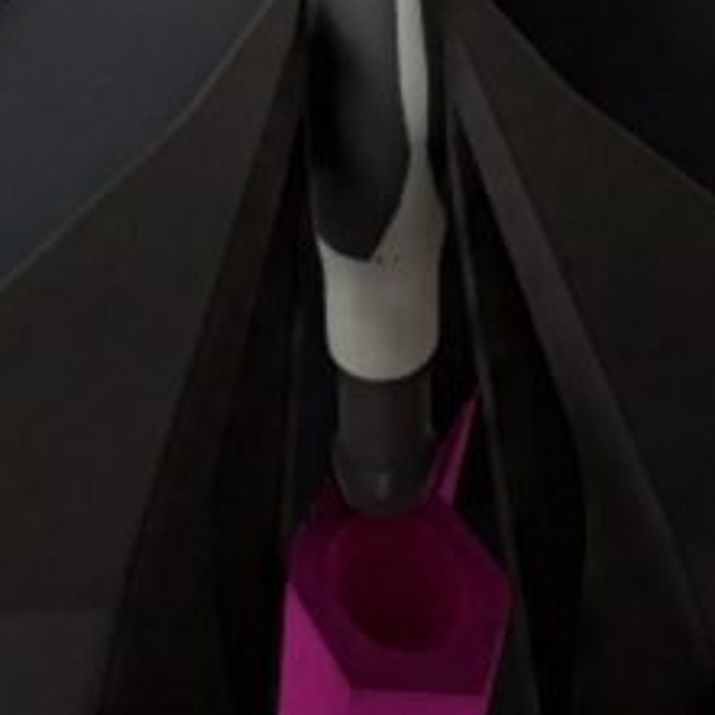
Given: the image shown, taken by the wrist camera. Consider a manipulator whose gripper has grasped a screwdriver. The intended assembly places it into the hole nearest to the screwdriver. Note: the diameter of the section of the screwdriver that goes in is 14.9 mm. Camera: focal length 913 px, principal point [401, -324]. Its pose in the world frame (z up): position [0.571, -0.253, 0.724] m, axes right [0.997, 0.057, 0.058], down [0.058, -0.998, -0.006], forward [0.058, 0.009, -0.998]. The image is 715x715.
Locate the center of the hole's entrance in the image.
[398, 575]
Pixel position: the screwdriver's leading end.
[386, 470]
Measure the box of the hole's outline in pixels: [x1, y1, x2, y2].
[328, 509, 468, 652]
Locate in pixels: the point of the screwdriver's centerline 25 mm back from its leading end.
[381, 284]
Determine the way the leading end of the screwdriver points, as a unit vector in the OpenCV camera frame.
[0.02, 1.00, 0.08]
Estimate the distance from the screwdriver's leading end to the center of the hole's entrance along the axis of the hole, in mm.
6 mm
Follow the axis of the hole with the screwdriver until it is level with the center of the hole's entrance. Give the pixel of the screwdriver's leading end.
[375, 516]
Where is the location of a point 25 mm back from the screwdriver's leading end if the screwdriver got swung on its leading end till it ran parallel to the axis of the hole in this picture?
[431, 275]
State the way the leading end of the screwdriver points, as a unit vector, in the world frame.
[0.08, -0.99, -0.09]
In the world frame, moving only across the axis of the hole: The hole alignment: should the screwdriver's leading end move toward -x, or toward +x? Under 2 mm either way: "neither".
+x
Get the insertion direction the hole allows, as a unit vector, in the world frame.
[-0.17, -0.98, 0.00]
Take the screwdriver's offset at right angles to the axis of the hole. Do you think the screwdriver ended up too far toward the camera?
No
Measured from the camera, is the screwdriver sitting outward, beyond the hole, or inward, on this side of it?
Outward
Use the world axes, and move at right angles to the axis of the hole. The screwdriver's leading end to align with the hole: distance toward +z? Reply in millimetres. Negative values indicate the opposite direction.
7
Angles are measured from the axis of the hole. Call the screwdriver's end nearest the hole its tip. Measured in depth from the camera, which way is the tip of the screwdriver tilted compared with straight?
Away from the camera
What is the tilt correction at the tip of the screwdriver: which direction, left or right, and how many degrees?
Left, 13°
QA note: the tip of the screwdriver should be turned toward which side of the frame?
Left
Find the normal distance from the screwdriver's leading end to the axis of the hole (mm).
8 mm
